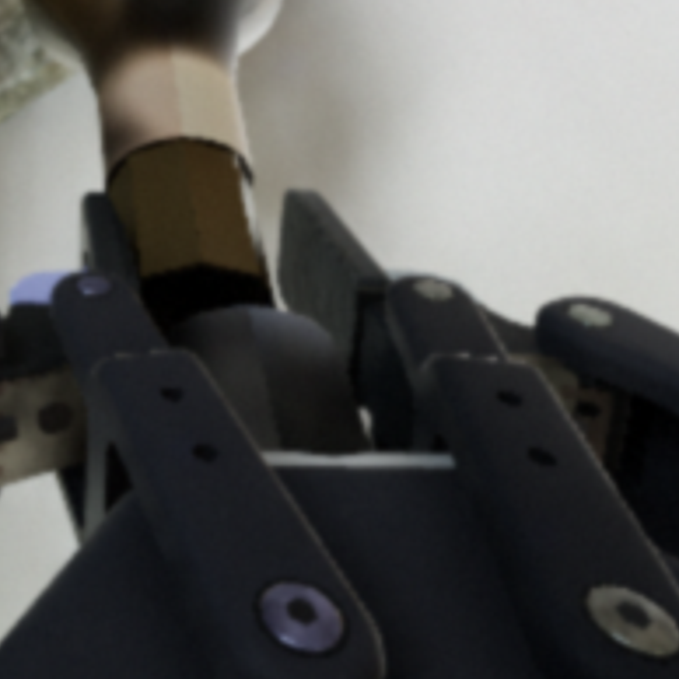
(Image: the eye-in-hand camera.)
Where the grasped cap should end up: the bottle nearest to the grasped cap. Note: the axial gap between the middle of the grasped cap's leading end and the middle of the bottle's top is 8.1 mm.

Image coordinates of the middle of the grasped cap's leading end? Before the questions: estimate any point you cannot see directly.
[237, 364]
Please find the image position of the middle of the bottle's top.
[196, 309]
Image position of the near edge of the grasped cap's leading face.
[228, 302]
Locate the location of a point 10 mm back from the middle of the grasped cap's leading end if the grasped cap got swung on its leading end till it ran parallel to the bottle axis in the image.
[248, 427]
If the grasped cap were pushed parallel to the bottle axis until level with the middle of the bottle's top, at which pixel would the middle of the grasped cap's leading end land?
[229, 318]
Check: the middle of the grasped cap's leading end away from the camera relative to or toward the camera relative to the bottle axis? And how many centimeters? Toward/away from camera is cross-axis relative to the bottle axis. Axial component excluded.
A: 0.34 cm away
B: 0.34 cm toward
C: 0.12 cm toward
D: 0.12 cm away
A
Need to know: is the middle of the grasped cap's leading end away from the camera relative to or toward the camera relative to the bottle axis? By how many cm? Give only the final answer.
0.34 cm away
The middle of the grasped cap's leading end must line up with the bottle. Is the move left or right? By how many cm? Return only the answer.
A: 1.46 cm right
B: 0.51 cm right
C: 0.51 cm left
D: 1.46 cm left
C
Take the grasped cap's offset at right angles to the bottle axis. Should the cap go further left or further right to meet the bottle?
left
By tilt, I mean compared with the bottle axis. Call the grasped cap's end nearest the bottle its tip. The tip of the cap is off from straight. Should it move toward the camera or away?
toward
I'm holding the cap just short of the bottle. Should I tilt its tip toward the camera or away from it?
Toward the camera.
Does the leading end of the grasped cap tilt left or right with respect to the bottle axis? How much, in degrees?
2° left
